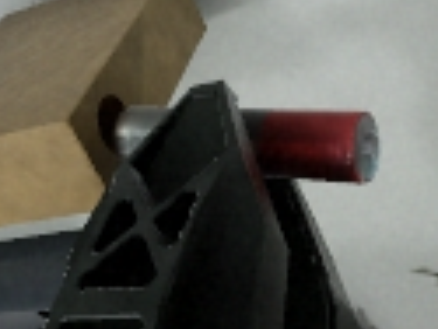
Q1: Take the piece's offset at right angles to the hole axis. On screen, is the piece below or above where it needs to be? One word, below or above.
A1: below
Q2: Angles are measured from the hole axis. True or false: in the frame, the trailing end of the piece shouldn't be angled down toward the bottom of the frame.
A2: True
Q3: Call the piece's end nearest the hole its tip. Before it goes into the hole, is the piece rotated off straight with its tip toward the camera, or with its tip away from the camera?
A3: It's rotated with its tip away from the camera.
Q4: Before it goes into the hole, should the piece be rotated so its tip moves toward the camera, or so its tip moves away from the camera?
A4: It should be rotated so its tip moves toward the camera.
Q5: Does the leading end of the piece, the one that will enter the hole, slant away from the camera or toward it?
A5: away
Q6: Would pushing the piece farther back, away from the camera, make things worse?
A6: No
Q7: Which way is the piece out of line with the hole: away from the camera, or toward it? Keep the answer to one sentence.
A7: It is out of line toward the camera.
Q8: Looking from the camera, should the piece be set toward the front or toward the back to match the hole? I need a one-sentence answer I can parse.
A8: It should be set toward the back.
